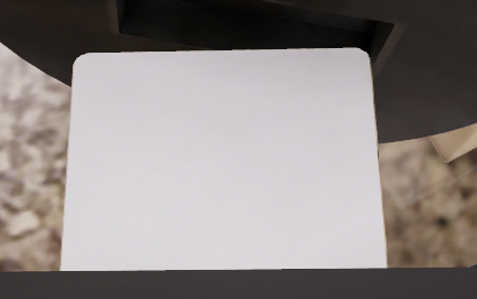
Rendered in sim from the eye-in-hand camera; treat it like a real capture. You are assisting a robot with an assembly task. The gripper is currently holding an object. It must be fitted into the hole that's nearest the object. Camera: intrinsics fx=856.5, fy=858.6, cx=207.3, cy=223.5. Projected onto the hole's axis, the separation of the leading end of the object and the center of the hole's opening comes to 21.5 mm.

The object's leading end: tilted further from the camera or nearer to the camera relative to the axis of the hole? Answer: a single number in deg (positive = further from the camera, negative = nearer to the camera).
+7
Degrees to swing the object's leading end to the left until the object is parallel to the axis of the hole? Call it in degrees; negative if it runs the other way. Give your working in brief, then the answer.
Leading end at (222, 77)
30 mm back along its center line: (223, 236)
If it were straight, that would be at (193, 240)
The difference has a component of 28.4 px to the right
At about 6.03 px/mm, that's 28.4 / 6.03 = 4.7 mm
Its rear end leans asin(4.7 / 30) = 9° that way, so its leading end points to the left
So: -9
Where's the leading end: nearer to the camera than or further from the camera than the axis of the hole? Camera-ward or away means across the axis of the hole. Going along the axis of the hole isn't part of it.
Nearer
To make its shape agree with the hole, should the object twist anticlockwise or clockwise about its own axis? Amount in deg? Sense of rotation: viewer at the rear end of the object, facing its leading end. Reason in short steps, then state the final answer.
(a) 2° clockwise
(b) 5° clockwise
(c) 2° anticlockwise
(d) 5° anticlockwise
Across its leading end, its midline runs from (84, 80) to (361, 75)
Matched to the hole, that would run from (82, 73) to (359, 82)
So it's rolled about 5° anticlockwise
So: b
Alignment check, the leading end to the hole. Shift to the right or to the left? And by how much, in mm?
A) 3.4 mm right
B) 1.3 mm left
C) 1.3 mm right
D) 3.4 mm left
A
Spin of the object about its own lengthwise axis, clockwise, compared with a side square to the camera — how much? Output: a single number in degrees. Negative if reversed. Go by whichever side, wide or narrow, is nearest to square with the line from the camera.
-1
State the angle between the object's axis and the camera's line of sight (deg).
59°
